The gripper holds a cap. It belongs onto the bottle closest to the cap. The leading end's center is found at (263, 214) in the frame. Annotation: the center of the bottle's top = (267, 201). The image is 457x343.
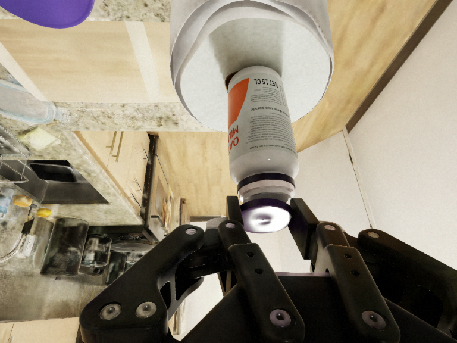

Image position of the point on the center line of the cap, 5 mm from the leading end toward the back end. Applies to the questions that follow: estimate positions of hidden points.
(263, 220)

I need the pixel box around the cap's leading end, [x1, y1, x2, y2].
[234, 198, 292, 227]

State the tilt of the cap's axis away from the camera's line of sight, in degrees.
60°

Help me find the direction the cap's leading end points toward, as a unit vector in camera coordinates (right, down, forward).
[0.00, -0.77, 0.64]

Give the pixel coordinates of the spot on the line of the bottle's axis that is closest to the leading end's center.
(268, 212)

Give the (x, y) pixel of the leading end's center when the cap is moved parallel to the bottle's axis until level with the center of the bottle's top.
(262, 202)

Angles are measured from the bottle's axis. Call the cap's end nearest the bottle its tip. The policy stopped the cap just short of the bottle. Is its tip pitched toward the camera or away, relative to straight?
Its tip is pitched away from the camera.

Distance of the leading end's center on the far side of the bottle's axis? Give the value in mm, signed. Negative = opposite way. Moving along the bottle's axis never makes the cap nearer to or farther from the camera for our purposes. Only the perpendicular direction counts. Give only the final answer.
2.2

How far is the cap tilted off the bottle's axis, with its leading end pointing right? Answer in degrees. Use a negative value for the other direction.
0
